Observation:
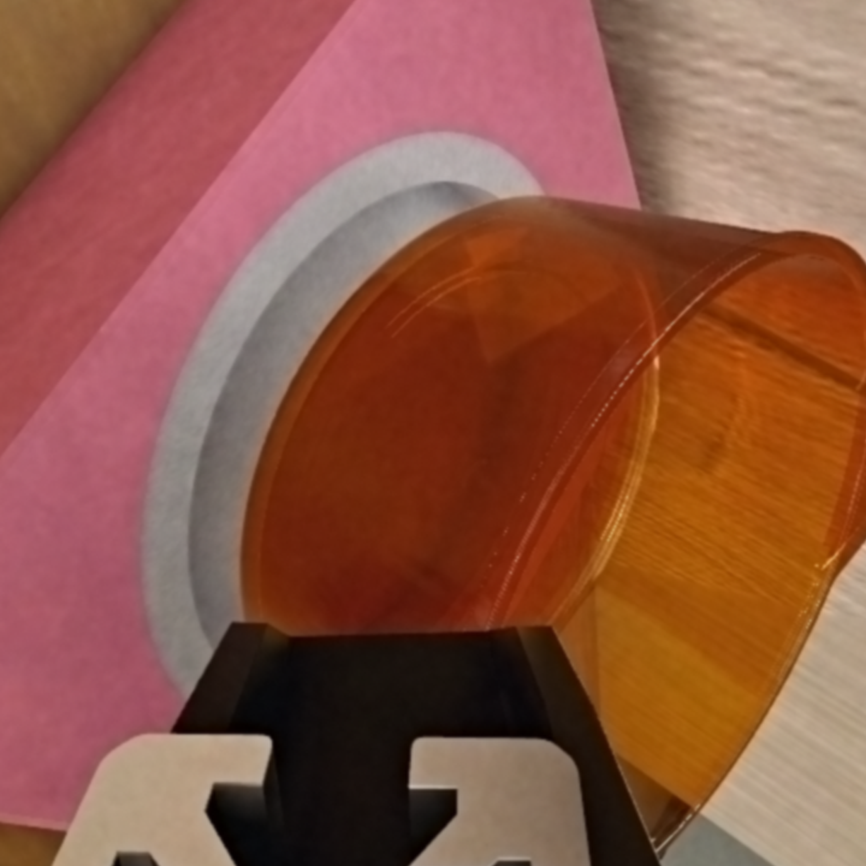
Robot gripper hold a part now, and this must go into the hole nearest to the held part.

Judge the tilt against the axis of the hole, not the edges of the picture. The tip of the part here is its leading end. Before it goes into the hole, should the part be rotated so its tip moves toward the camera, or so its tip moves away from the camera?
It should be rotated so its tip moves toward the camera.

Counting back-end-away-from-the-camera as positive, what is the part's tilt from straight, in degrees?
-8 degrees

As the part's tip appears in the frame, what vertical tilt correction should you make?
Tip tilted down

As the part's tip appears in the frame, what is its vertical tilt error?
Tip tilted up

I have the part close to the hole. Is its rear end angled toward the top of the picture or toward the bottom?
Bottom

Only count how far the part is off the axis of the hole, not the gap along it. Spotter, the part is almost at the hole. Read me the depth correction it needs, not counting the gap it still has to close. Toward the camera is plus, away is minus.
-7 mm

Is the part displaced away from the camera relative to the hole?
No
